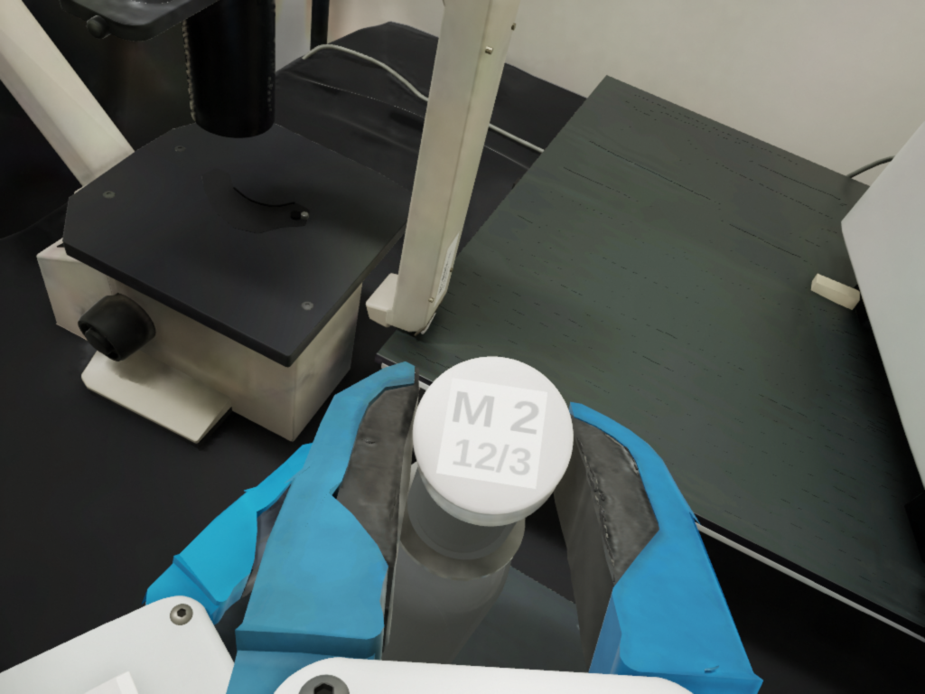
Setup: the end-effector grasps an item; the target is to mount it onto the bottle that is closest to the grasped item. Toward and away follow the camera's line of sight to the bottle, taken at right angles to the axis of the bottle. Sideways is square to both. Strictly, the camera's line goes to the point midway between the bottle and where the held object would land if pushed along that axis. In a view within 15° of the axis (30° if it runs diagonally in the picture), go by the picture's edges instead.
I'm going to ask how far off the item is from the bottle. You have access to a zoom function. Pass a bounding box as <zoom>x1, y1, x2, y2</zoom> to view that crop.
<zoom>370, 320, 590, 540</zoom>
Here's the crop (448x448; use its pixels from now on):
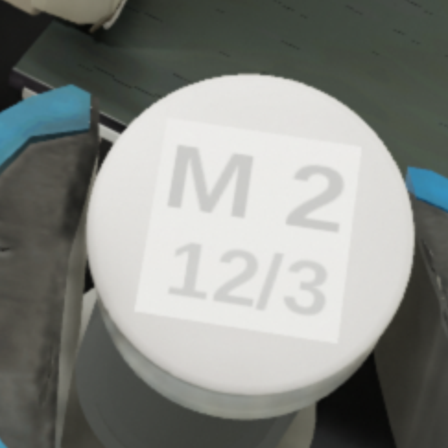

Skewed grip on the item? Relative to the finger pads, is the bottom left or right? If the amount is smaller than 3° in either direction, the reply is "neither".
neither

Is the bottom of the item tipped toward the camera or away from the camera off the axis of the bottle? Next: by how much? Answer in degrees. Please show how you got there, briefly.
Bottom at [243, 265]
20 mm back along its center line: [248, 238]
If it were straight, that would be at [282, 184]
The difference has a component of 54.1 px toward the camera
At about 6.28 px/mm, that's 54.1 / 6.28 = 8.6 mm
Its rear end leans asin(8.6 / 20) = 25° that way, so its bottom points away from the camera
=> Away, 25°

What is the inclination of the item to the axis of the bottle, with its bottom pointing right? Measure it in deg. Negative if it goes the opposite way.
3

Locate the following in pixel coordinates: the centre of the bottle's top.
[220, 304]

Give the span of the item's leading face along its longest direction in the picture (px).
299 px

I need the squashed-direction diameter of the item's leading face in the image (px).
294 px

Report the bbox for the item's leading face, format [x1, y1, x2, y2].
[95, 123, 393, 418]

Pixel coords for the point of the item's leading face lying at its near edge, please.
[181, 405]

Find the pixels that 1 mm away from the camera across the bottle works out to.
5.8

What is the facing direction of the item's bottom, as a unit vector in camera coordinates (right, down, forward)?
[0.01, 0.32, 0.95]

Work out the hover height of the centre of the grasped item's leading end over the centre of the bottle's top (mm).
11.2 mm

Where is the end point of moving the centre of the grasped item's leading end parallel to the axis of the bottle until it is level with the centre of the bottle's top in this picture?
[224, 306]

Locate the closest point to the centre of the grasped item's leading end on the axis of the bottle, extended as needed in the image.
[239, 264]

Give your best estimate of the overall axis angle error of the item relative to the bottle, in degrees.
26°
